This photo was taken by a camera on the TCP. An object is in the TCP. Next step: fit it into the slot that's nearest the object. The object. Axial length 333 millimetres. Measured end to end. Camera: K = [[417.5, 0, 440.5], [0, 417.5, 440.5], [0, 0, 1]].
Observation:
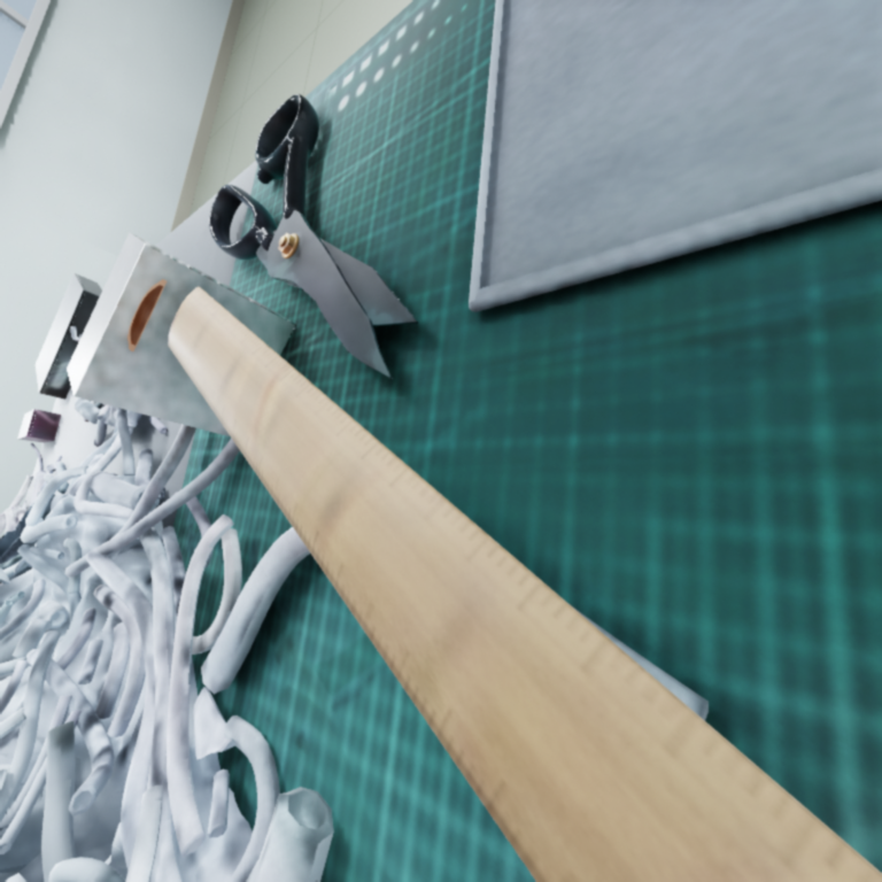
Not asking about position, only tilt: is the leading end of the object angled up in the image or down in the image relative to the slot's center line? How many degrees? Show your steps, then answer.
Leading end at (181, 315)
50 mm back along its center line: (218, 358)
If it were straight, that would be at (221, 355)
The difference has a component of 2.7 px down in the image
At about 3.11 px/mm, that's 2.7 / 3.11 = 0.9 mm
Its back end leans asin(0.9 / 50) = 1° that way, so its leading end points up in the image
=> 1° up
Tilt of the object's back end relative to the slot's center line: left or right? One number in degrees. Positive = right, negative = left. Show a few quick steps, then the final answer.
Leading end at (181, 315)
50 mm back along its center line: (218, 358)
If it were straight, that would be at (221, 355)
The difference has a component of 4.0 px left
At about 3.4 px/mm, that's 4.0 / 3.4 = 1.2 mm
Its back end leans asin(1.2 / 50) = 1° that way, so its leading end points right
=> -1
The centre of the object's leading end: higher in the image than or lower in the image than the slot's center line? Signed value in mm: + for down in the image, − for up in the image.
-1.6
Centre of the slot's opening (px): (143, 313)
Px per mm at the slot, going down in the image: 2.6
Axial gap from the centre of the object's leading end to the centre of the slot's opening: 18.3 mm
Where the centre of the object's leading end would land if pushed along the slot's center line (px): (169, 304)
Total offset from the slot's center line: 10.5 mm
